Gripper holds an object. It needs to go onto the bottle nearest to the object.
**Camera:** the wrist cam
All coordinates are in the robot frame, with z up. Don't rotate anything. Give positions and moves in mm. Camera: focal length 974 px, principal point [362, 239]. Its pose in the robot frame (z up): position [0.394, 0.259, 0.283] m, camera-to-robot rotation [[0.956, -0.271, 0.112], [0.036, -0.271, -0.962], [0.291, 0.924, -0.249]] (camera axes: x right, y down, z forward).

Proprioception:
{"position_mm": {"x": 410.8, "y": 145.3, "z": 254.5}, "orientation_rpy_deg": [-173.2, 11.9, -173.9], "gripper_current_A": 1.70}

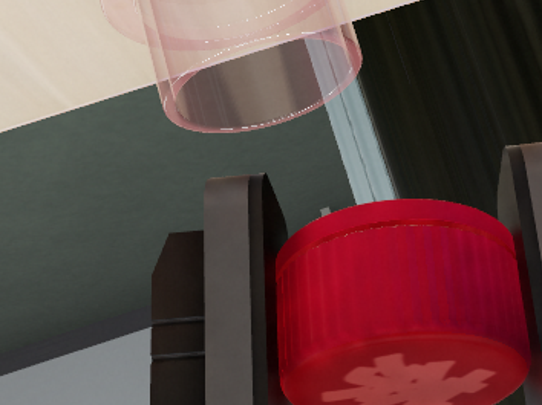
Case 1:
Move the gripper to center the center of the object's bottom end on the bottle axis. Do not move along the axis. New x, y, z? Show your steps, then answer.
Now at {"x": 410.8, "y": 145.3, "z": 254.5}
Move by {"x": -9.5, "y": 6.1, "z": 0.0}
x: 410.8 - 9.5 = 401.3
y: 145.3 + 6.1 = 151.4
z: 254.5 + 0.0 = 254.5
Final answer: {"x": 401.3, "y": 151.4, "z": 254.5}
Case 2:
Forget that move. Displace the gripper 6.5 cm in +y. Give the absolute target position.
{"x": 410.8, "y": 210.3, "z": 254.5}
